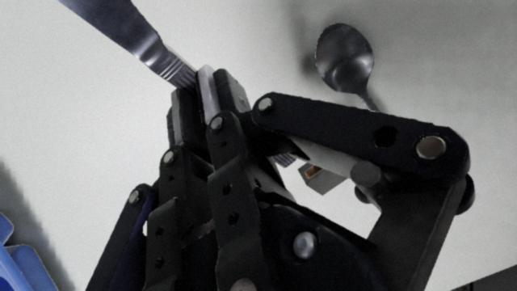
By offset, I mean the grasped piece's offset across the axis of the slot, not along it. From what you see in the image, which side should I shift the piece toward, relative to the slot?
The right

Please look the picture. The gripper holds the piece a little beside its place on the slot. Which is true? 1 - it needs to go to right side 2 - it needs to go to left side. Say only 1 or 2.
1

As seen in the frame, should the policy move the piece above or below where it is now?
Above
